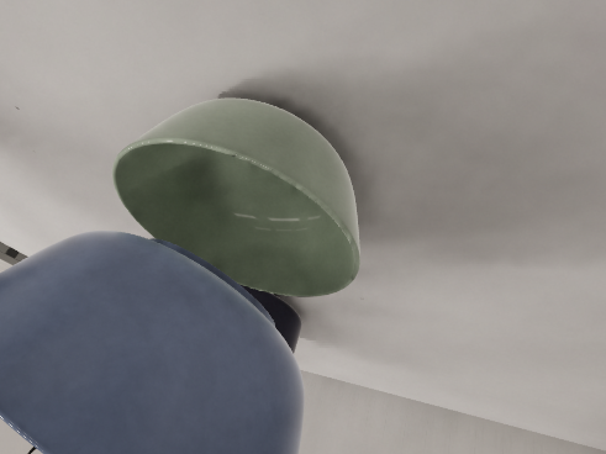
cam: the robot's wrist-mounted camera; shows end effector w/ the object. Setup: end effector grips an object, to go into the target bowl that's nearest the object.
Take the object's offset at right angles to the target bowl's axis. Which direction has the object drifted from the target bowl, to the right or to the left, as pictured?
It has drifted to the right.

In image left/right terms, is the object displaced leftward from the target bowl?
No

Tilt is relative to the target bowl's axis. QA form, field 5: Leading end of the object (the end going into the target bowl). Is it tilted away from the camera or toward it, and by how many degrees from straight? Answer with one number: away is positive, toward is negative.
-3°

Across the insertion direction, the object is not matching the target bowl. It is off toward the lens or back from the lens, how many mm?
Toward the lens, 17.6 mm.

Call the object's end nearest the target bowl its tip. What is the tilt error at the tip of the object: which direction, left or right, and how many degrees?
Right, 10°

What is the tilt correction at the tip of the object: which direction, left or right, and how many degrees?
Left, 10°

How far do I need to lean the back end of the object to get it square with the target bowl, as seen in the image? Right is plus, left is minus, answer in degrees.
10°
